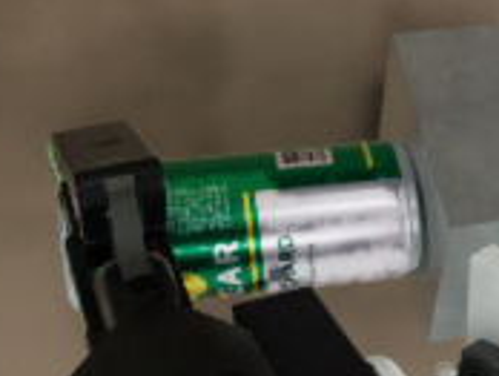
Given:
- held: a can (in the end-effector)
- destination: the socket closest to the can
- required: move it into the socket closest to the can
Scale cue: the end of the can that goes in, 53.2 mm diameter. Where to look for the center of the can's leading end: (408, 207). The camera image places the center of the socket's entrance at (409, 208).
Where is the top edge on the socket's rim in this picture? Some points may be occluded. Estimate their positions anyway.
(399, 137)
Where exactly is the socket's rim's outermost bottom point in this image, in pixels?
(421, 278)
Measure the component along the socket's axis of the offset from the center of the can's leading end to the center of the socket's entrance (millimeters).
3.6 mm
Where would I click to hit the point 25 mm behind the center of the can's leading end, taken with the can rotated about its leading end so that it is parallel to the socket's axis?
(346, 215)
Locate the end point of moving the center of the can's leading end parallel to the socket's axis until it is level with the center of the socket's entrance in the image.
(417, 205)
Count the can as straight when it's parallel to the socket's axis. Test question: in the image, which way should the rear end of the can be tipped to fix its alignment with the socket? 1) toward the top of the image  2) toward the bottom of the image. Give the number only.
2
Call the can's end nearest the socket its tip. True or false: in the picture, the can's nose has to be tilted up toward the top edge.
True
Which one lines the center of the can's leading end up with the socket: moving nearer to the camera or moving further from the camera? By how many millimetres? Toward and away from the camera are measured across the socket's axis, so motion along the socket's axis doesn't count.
Hard to tell from this view: somewhere between 2.0 mm nearer and 21.0 mm further. A closer look or another angle would help.
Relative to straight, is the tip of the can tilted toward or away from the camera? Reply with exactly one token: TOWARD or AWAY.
TOWARD
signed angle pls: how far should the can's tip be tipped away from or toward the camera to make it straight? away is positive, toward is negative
+2°
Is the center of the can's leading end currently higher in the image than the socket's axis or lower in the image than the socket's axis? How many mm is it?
higher, 0.5 mm
